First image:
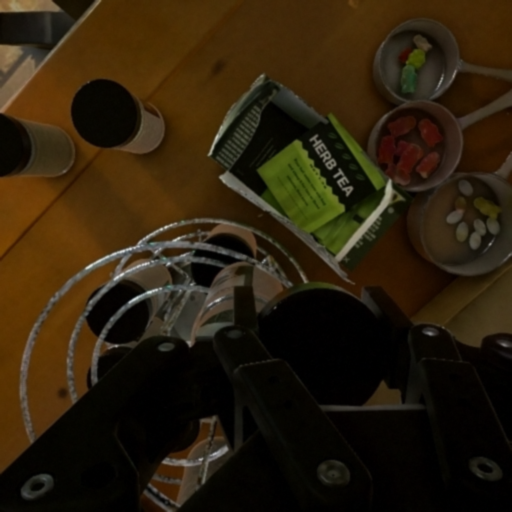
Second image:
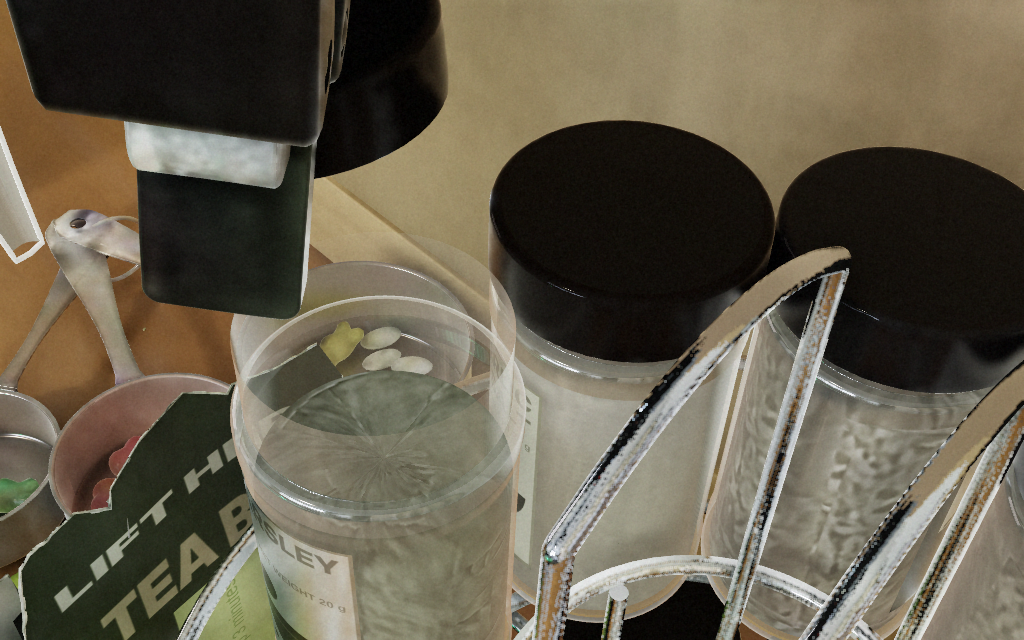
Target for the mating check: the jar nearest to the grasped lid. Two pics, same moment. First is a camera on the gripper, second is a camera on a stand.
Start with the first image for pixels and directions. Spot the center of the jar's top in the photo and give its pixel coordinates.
(241, 343)
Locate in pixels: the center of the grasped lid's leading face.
(313, 345)
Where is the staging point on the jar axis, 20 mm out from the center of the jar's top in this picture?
(238, 362)
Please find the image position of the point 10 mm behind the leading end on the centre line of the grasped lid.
(318, 354)
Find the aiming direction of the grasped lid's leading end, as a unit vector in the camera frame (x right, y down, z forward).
[-0.04, -0.10, 0.99]
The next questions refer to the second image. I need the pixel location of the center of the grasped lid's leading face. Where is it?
(294, 93)
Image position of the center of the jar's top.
(379, 393)
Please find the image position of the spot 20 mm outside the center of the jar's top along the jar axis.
(372, 296)
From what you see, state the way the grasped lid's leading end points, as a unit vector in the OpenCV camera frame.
[0.05, 0.74, 0.67]
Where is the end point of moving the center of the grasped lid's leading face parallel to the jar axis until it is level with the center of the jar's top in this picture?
(314, 267)
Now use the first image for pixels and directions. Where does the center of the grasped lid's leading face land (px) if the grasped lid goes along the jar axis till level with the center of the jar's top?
(304, 314)
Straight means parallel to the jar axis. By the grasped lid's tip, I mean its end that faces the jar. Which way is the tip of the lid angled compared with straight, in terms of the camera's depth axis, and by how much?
Away from the camera, 4°
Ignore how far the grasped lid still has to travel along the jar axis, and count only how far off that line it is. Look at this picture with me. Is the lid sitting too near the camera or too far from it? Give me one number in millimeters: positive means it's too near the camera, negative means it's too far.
+10.8 mm
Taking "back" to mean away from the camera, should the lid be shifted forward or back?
back
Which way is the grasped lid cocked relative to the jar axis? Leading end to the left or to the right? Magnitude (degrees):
Left, 3 deg
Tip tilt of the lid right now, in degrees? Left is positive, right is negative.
+3°
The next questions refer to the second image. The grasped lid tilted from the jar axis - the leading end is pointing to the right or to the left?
Right
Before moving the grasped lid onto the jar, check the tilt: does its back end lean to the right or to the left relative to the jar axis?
Left
